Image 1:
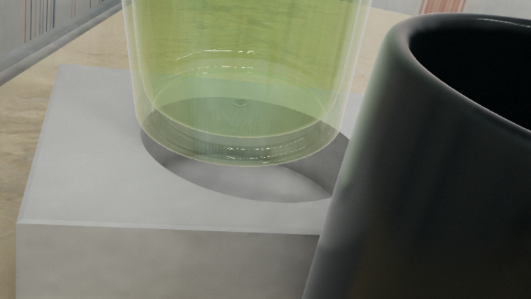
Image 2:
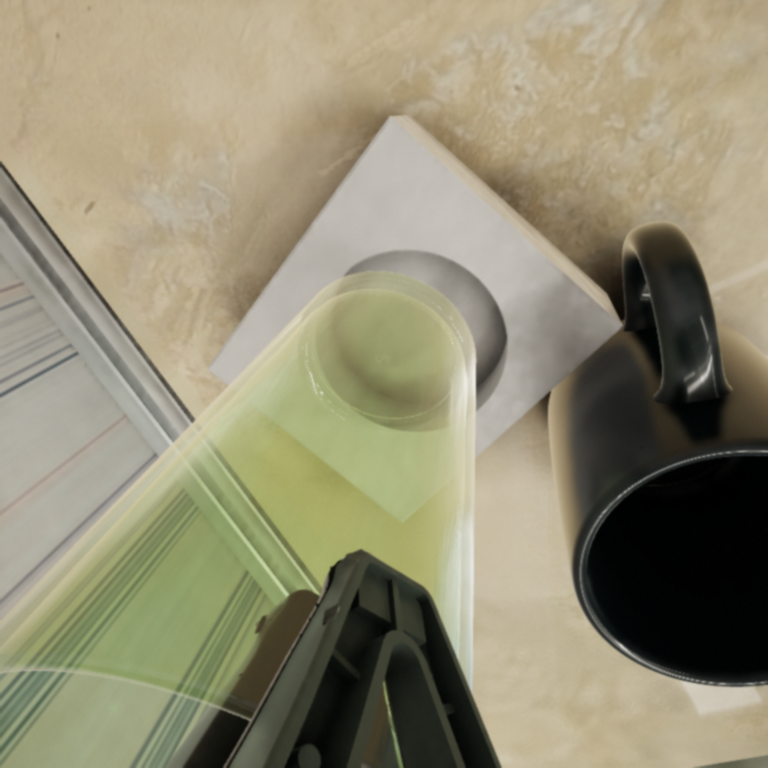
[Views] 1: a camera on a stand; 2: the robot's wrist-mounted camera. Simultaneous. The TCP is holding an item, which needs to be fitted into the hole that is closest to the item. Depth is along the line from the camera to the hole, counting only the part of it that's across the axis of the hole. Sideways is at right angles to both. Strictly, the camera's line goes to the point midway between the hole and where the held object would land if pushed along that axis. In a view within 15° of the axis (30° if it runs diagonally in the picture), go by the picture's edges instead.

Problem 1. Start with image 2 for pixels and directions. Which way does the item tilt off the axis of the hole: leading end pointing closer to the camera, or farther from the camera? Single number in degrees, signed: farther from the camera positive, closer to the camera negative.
-8
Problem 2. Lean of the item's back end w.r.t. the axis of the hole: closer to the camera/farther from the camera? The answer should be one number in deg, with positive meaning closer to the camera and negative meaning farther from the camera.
-8
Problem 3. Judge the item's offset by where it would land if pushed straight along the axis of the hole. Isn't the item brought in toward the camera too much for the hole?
No
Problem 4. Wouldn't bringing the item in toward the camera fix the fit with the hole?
Yes
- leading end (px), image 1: (239, 112)
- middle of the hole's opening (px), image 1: (254, 142)
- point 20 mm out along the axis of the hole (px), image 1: (265, 79)
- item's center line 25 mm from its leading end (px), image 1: (244, 33)
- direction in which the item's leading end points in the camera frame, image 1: [-0.07, 0.84, 0.53]
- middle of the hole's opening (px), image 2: (408, 346)
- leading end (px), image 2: (385, 354)
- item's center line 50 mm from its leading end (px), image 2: (347, 446)
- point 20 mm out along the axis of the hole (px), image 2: (398, 368)
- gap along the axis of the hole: 7 mm
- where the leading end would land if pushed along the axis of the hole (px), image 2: (389, 347)
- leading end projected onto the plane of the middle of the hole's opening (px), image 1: (236, 133)
